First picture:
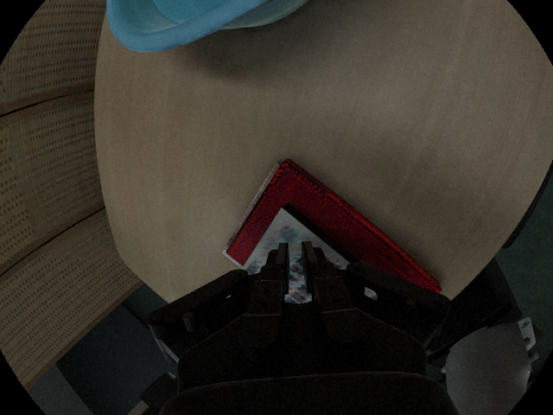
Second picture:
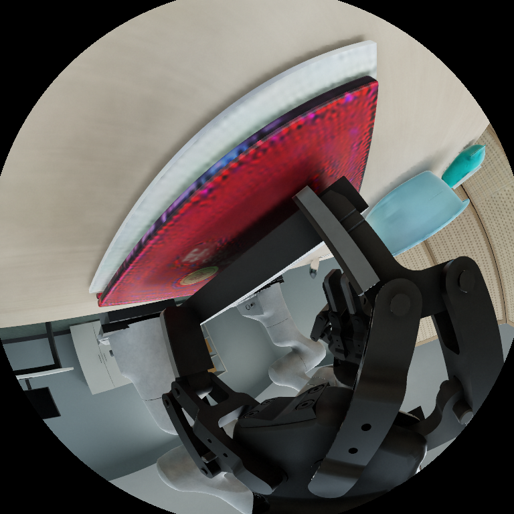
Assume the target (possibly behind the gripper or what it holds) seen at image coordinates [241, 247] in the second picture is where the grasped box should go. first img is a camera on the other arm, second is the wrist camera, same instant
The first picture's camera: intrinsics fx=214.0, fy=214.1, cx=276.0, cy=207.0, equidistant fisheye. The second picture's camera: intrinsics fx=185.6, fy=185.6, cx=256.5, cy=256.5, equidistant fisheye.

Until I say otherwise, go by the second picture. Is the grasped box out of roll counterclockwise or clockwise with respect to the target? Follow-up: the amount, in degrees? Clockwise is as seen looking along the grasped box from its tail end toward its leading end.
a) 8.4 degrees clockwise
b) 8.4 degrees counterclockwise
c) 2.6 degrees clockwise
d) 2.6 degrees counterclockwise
d
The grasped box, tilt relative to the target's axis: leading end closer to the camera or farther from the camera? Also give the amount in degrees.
closer, 4.5 degrees
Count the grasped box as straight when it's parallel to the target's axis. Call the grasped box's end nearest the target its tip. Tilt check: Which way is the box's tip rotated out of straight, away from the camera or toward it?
The tip is rotated 4.5° toward the camera.
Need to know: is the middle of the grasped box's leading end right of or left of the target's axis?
right
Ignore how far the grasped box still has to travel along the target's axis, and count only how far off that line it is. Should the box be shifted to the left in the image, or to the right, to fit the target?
It should be shifted to the left.
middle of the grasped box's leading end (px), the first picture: x=319, y=281
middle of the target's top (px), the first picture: x=327, y=276
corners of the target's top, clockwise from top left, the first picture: x=280, y=157, x=443, y=291, x=350, y=340, x=224, y=253
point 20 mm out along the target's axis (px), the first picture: x=323, y=289
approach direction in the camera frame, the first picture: [0.39, -0.43, 0.82]
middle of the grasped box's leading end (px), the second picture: x=260, y=260
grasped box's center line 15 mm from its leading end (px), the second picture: x=271, y=276
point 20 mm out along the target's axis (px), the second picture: x=252, y=270
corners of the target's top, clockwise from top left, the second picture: x=97, y=307, x=380, y=79, x=359, y=203, x=208, y=292
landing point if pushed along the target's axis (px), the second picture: x=251, y=242
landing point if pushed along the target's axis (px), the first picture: x=322, y=271
